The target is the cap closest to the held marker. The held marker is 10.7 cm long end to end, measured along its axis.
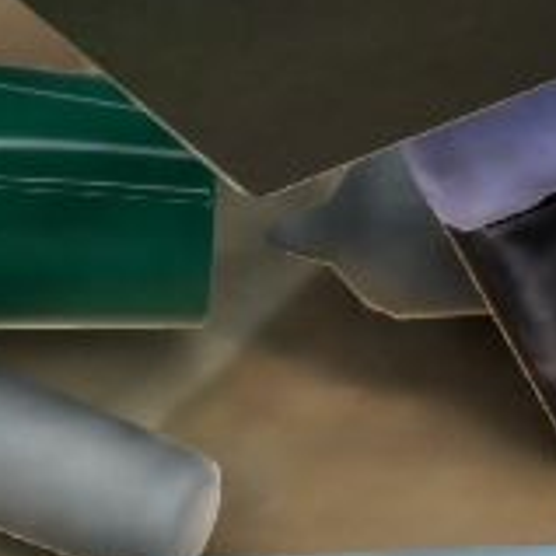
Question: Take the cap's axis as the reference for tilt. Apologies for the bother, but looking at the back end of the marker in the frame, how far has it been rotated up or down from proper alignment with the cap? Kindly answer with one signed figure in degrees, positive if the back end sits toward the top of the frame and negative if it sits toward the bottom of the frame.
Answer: +7°
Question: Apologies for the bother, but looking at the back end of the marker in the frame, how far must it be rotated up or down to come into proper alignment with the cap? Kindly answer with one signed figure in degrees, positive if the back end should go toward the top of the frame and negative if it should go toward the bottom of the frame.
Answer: -7°
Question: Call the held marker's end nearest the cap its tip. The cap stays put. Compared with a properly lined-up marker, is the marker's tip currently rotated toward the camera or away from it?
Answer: The tip is rotated 4° away from the camera.
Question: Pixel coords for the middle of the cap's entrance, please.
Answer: (211, 208)
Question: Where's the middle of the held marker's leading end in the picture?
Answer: (266, 237)
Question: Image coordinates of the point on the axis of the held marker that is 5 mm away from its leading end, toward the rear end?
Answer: (342, 231)
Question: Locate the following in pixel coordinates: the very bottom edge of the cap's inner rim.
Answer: (206, 316)
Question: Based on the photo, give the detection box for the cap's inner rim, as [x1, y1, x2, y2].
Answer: [206, 100, 217, 316]
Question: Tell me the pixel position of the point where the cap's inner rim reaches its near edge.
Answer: (213, 207)
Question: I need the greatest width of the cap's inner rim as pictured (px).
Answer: 216 px
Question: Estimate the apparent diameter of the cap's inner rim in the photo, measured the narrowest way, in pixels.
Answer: 4 px
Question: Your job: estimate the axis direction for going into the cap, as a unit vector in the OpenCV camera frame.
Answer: [-1.00, -0.05, 0.00]
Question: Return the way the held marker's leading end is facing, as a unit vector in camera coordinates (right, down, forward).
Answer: [-0.99, 0.08, 0.08]
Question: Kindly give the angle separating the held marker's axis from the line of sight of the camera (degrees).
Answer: 87°
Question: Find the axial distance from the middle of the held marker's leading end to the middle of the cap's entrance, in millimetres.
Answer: 4 mm
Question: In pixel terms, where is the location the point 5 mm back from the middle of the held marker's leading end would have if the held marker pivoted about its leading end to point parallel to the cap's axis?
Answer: (342, 241)
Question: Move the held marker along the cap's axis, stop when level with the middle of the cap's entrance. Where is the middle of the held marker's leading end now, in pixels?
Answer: (210, 234)
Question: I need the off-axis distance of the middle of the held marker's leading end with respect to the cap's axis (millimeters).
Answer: 2 mm
